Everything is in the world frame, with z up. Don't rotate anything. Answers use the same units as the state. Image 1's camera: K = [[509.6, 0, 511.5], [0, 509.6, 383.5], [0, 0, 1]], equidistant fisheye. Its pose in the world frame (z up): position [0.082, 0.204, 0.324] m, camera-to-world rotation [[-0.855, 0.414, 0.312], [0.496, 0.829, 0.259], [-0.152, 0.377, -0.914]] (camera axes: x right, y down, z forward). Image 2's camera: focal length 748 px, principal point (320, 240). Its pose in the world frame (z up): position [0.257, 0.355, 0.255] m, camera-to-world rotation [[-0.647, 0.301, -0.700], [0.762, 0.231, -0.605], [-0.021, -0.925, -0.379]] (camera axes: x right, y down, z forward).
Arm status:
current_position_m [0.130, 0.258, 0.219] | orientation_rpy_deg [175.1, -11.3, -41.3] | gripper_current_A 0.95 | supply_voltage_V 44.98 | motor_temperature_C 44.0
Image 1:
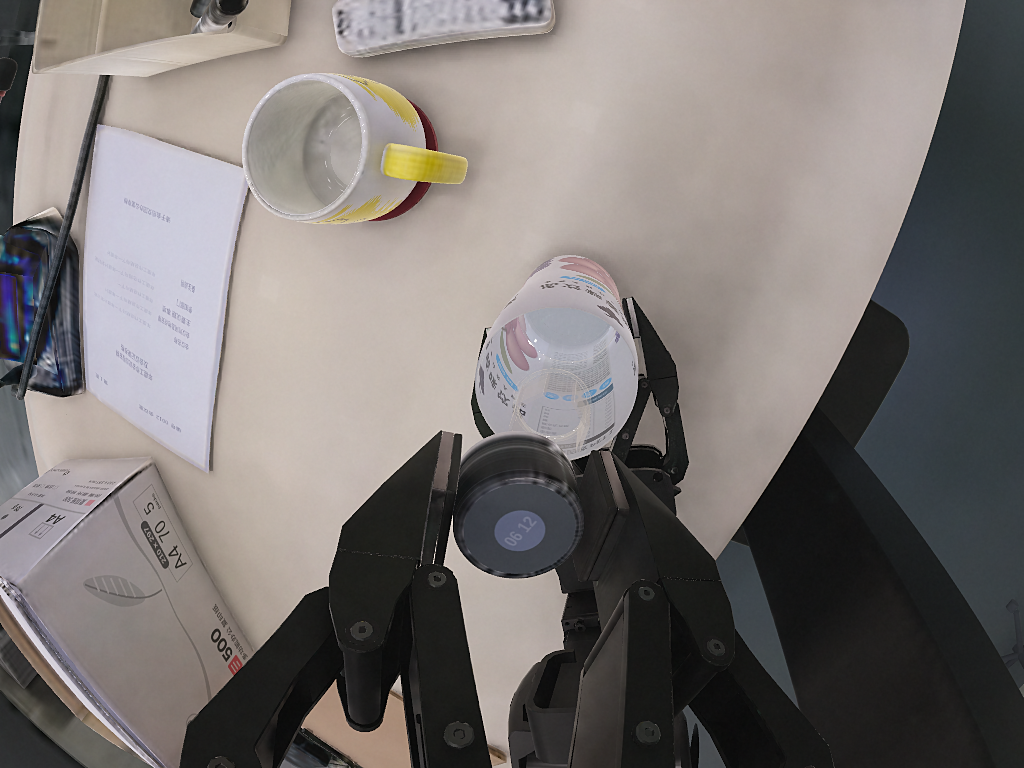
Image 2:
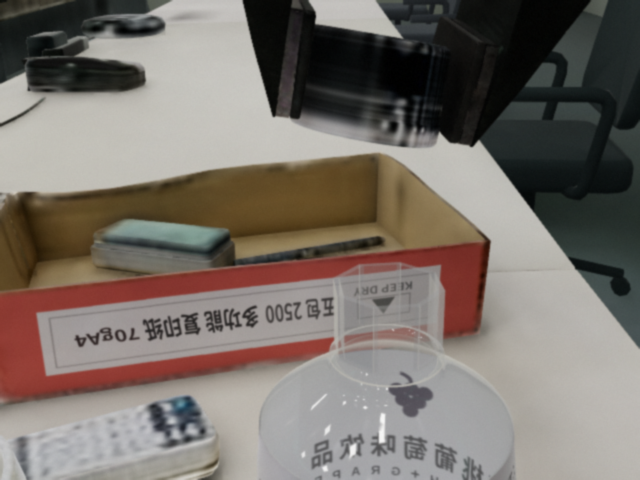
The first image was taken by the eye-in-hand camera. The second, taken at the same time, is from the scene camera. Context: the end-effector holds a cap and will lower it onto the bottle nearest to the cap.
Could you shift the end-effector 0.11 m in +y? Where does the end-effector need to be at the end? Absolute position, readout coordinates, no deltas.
[0.130, 0.368, 0.219]
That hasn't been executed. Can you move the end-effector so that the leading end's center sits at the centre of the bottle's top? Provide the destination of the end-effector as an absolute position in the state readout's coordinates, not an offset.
[0.126, 0.262, 0.183]
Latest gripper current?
0.95 A
